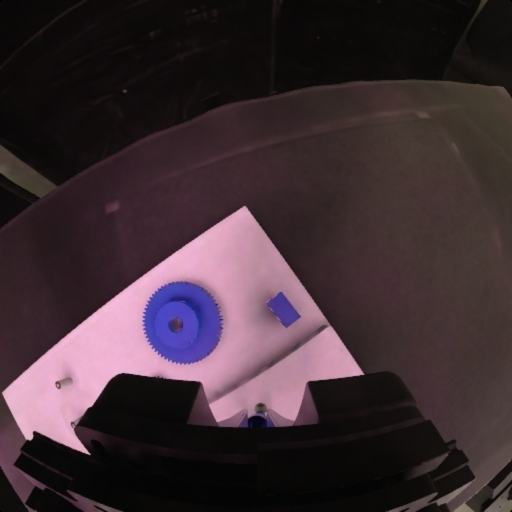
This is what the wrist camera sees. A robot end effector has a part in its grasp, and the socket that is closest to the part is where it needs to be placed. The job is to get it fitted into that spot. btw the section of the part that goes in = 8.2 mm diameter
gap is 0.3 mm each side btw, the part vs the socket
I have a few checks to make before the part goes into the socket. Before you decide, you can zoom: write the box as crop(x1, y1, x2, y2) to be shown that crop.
crop(220, 370, 320, 470)
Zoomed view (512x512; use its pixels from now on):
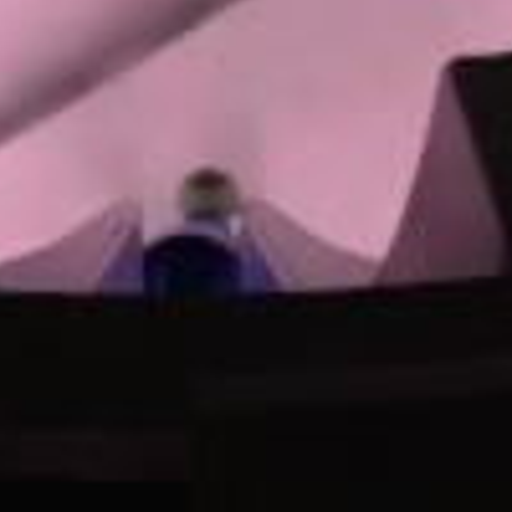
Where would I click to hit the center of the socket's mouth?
(208, 198)
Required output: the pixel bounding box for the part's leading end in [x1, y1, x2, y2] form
[174, 210, 235, 265]
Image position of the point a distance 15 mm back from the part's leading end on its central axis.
(195, 261)
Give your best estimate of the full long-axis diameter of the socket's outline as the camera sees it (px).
65
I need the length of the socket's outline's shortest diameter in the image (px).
55
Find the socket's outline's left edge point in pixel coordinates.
(175, 198)
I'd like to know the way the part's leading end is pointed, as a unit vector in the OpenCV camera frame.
[0.09, 0.42, 0.90]
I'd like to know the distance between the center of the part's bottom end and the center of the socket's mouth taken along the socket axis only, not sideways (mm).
8
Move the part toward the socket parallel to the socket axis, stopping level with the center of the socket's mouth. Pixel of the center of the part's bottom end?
(204, 213)
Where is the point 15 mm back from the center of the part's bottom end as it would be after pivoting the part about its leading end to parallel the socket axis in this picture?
(205, 288)
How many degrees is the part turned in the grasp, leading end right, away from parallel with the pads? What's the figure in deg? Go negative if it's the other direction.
5
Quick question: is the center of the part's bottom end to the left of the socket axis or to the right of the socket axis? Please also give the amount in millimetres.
1 mm left
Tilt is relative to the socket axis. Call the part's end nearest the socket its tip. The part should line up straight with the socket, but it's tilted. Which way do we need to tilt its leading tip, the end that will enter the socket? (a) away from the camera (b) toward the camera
b
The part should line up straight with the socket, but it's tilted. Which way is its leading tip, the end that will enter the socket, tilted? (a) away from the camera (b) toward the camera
a
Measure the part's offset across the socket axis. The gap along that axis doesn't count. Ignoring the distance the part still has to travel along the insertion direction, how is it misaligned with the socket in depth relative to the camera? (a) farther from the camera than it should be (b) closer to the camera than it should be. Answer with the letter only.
a
